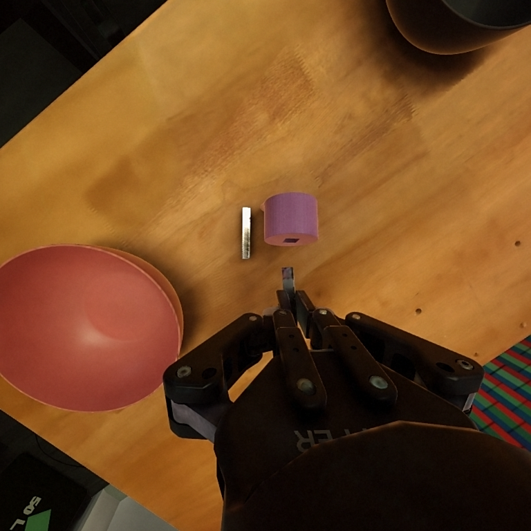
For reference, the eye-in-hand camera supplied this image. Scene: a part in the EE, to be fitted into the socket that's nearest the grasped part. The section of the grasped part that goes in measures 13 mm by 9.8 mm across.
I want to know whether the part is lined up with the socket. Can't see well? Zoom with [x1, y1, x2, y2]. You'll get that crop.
[230, 200, 330, 300]
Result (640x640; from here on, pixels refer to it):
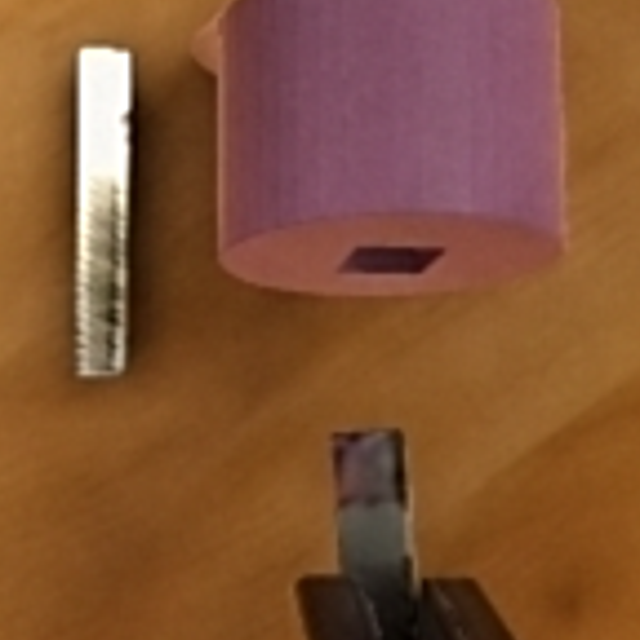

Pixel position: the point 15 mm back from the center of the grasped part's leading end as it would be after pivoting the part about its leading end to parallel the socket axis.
(372, 551)

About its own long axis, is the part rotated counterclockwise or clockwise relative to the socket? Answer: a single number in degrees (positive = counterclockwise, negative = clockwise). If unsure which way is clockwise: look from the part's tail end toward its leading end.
17

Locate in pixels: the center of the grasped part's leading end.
(370, 441)

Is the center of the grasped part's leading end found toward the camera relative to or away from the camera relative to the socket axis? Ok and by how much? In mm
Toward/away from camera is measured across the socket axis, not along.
Hard to tell from this view: somewhere between 1.0 mm toward and 11.0 mm away. I'd look again from closer, or from another side.

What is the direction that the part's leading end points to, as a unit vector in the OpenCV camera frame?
[-0.02, -0.96, 0.27]

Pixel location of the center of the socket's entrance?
(390, 260)

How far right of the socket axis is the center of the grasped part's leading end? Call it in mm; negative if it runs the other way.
-3.1

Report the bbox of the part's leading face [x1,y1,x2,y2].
[330, 427, 408, 455]

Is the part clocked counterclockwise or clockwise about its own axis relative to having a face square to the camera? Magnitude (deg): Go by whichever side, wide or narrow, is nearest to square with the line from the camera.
4° counterclockwise

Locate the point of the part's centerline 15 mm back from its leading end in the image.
(376, 550)

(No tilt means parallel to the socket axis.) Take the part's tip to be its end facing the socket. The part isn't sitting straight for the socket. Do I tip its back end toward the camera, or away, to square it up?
Away

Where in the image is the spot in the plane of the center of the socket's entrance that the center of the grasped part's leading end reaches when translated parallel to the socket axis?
(367, 266)

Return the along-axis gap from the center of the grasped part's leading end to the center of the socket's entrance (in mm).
24.5
